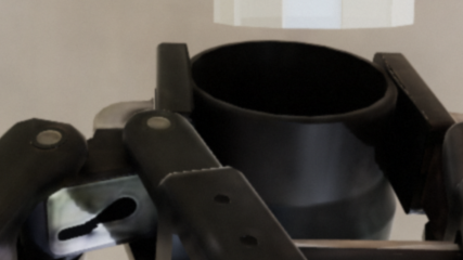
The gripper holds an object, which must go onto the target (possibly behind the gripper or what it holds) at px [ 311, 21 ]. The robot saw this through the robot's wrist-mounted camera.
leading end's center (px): x=287, y=73
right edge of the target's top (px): x=412, y=23
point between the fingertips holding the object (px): x=276, y=79
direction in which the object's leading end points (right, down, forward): [0.02, -0.93, -0.37]
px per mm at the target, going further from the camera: 0.3
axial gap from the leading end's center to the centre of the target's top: 12 mm
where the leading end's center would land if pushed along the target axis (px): x=288, y=20
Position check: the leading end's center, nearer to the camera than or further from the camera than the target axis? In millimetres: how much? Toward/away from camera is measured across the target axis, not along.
Unclear from this view: somewhere between 3 mm nearer and 12 mm further. A closer look or another angle would help.
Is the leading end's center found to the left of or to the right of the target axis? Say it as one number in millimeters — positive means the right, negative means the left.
-5
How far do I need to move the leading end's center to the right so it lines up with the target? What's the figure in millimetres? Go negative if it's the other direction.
+5
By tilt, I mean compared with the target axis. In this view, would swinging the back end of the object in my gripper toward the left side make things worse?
Yes
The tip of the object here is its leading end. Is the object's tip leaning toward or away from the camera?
It's leaning toward the camera.
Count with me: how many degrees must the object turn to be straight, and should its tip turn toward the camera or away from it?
14 degrees, away from the camera.
